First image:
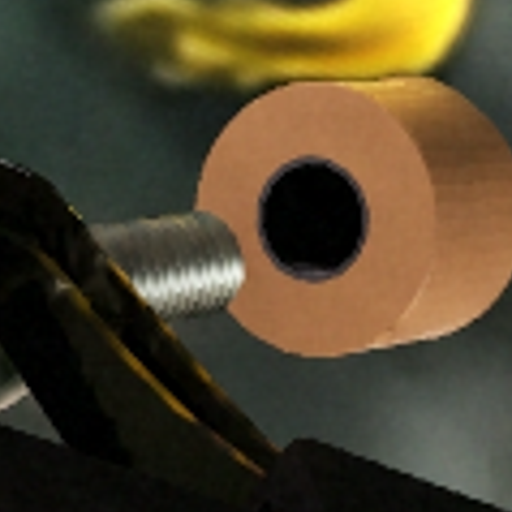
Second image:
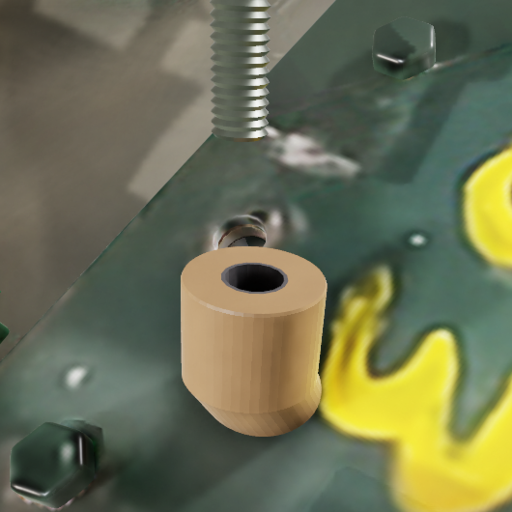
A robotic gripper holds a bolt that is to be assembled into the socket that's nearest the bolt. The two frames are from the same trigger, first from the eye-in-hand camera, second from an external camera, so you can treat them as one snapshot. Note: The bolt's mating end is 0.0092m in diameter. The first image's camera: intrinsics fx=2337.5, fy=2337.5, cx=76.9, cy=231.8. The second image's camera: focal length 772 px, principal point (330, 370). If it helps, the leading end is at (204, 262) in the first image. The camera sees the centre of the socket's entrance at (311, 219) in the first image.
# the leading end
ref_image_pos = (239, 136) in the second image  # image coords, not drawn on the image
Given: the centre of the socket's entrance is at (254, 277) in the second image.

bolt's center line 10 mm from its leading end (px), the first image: (137, 274)
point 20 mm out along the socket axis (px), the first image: (209, 227)
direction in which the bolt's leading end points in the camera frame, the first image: [0.62, -0.09, 0.78]
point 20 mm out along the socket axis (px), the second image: (259, 174)
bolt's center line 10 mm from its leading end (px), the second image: (240, 71)
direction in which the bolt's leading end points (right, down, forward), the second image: [-0.06, 0.87, 0.48]
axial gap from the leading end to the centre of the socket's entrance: 27 mm
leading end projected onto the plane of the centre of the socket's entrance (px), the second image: (234, 283)
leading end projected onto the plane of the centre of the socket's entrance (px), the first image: (344, 247)

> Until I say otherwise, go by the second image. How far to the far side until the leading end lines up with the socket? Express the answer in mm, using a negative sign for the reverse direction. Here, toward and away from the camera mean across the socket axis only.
3

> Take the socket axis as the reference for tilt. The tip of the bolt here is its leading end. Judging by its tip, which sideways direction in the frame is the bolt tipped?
Right

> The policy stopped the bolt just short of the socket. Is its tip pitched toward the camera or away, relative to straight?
Its tip is pitched toward the camera.
